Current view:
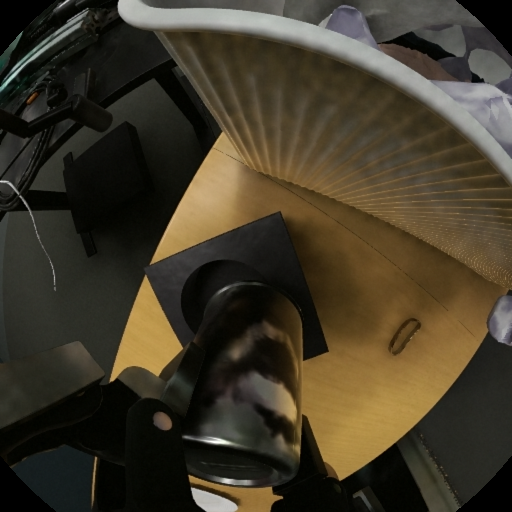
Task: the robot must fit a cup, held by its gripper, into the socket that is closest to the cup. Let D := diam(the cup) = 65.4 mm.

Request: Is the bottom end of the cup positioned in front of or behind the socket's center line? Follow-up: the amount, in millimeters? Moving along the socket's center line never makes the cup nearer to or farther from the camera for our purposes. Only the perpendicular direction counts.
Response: 5.1 mm behind

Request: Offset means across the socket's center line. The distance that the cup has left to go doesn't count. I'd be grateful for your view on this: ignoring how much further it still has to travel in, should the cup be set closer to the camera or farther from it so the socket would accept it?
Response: closer

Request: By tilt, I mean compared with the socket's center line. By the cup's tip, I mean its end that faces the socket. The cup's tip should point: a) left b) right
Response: a

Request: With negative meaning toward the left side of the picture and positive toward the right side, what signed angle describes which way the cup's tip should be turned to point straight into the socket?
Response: -3°

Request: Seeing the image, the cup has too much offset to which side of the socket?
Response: The right

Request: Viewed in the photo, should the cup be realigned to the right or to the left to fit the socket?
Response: Left

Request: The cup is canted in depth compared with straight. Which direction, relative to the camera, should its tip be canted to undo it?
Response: Away from the camera

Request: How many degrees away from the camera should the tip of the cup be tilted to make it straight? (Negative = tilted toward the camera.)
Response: 7°
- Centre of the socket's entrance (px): [227, 308]
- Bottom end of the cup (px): [253, 327]
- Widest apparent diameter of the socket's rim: 98 px
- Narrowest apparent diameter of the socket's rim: 88 px
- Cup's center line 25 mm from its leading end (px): [248, 352]
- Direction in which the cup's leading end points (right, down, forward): [0.10, -0.28, 0.96]
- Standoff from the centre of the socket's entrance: 8.3 mm
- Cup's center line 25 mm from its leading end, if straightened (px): [251, 348]
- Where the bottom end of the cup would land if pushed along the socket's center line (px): [253, 321]
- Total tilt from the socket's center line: 8°
